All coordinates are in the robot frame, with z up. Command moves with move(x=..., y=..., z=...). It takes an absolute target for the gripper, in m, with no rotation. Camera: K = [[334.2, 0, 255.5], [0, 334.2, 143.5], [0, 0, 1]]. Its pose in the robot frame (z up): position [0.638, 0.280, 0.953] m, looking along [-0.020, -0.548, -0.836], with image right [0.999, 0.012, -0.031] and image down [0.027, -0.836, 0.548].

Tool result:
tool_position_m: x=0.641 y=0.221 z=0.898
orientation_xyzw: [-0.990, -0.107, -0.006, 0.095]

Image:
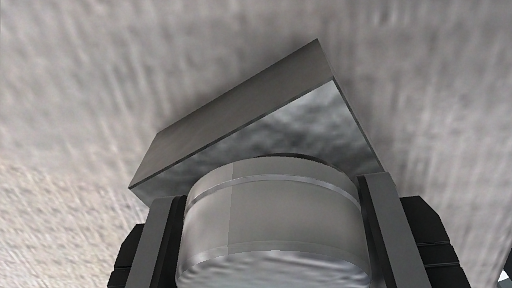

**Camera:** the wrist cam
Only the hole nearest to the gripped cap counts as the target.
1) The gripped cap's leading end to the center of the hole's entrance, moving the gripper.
move(x=0.645, y=0.206, z=0.885)
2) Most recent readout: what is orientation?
[-0.990, -0.107, -0.006, 0.095]
